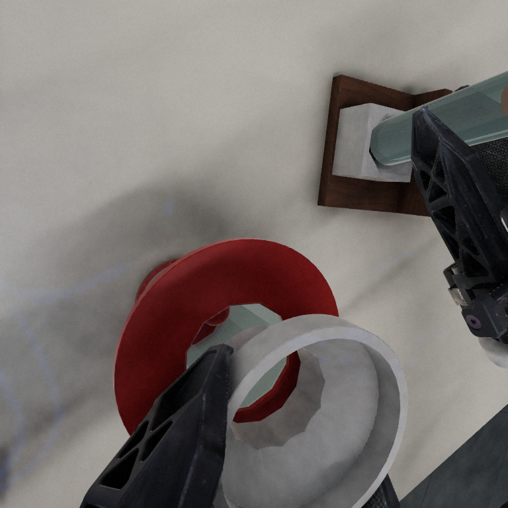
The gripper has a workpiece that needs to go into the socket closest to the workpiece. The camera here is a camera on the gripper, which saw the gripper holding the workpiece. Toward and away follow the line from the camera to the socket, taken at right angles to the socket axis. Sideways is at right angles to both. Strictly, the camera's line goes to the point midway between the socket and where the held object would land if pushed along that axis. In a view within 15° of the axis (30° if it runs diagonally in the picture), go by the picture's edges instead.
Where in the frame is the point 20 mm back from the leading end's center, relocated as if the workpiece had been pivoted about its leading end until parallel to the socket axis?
[286, 404]

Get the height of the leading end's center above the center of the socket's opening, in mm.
7.5

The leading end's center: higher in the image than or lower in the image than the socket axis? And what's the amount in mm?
0.2 mm lower

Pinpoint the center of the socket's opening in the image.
[242, 360]

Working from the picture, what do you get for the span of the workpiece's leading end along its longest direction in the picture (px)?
111

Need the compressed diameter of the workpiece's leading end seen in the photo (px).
88

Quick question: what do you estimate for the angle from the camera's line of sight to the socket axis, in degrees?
36

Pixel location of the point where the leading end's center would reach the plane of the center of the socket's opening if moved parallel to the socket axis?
[247, 367]

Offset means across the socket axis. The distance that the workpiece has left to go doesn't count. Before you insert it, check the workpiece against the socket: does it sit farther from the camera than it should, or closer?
Farther

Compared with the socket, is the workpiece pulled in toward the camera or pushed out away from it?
Pushed out

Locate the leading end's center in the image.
[257, 376]

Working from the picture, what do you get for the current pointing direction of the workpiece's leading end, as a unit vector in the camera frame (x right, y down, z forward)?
[-0.43, -0.17, 0.89]
